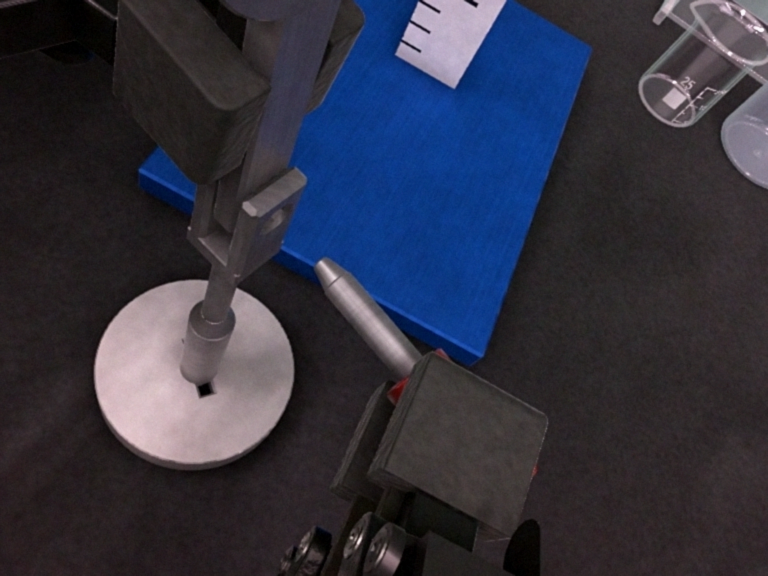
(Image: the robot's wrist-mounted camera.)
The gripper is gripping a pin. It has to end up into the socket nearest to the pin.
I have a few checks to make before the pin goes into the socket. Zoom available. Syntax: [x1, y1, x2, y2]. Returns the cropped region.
[210, 170, 450, 410]
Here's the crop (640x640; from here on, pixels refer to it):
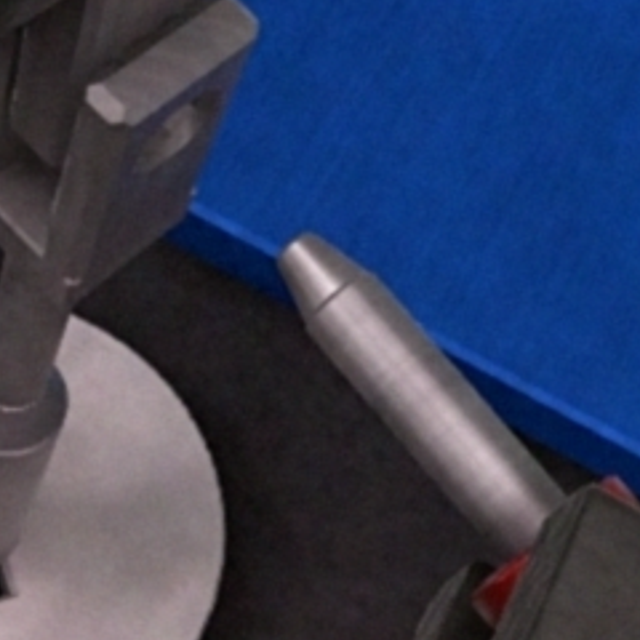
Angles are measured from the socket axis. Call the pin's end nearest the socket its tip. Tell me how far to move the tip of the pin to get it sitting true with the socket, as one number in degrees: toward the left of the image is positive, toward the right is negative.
4°
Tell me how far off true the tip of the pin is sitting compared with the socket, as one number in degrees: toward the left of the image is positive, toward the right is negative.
-4°
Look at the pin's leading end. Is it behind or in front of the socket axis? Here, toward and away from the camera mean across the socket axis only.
In front
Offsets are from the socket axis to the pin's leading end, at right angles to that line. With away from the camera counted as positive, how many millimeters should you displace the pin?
7 mm
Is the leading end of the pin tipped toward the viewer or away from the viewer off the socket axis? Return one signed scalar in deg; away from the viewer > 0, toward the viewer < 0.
2
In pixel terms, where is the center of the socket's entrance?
(175, 130)
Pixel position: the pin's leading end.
(291, 244)
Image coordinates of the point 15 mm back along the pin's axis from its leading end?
(462, 444)
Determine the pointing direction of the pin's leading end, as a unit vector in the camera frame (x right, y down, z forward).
[-0.65, -0.75, 0.10]
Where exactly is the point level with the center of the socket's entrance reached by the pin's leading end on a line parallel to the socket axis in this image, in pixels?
(156, 107)
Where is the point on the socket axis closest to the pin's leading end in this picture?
(302, 259)
